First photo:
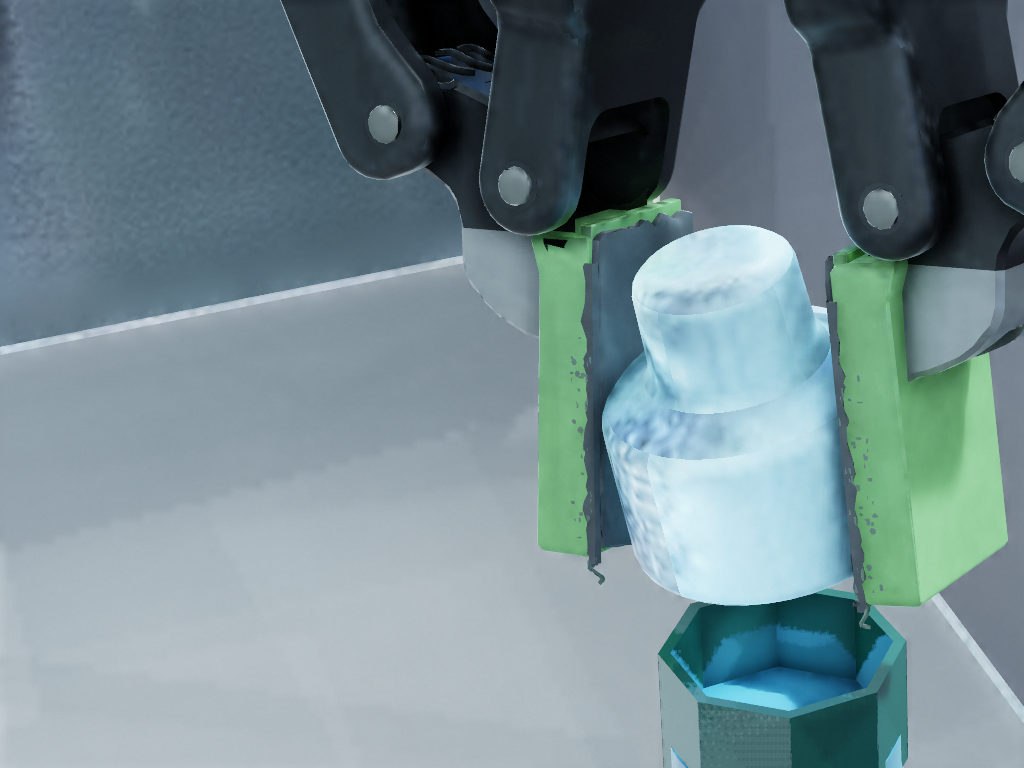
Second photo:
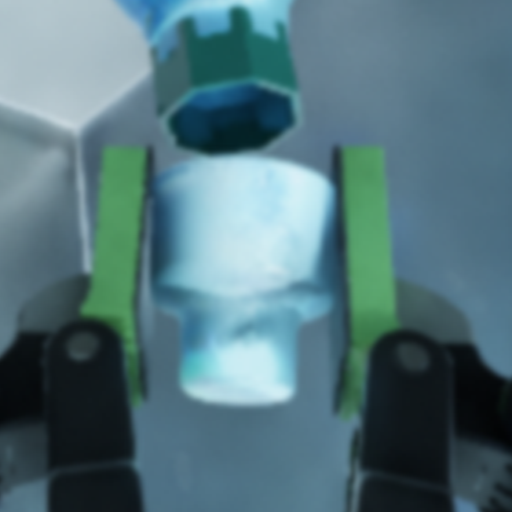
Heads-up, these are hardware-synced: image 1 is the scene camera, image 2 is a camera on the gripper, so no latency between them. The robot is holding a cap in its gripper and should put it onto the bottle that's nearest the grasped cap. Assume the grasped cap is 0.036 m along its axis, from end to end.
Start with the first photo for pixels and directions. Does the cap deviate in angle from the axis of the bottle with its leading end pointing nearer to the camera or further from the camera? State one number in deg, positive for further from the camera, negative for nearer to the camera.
1

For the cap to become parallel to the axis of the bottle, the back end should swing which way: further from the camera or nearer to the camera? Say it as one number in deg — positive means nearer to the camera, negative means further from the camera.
-1

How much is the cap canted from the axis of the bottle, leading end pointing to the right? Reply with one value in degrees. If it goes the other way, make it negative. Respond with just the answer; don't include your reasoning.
11

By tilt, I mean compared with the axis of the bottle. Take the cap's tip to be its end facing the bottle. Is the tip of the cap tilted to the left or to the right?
The tip is tilted to the right.

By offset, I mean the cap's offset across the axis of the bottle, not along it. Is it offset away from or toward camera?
Away

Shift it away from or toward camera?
Toward

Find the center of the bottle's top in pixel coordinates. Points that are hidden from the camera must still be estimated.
(781, 647)

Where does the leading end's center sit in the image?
(780, 523)

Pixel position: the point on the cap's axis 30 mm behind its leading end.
(722, 307)

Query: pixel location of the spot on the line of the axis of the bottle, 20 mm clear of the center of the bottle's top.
(776, 504)

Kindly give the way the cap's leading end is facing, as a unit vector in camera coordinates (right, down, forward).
[0.25, 0.83, 0.49]

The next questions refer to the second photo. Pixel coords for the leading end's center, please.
(242, 191)

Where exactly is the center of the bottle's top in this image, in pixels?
(231, 121)

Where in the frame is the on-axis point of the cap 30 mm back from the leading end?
(238, 358)

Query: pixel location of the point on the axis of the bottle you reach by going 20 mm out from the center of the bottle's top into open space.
(247, 213)

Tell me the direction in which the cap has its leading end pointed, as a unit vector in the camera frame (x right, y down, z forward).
[0.06, -0.87, 0.50]

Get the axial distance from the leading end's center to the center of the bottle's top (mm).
16 mm

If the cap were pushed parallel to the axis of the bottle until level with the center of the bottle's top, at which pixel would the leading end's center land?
(229, 117)

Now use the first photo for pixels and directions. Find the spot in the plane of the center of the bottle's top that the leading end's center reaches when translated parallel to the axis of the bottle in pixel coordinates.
(784, 639)

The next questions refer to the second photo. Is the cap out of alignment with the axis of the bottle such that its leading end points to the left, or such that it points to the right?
Right

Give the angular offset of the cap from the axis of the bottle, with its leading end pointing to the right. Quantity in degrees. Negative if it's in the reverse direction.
10
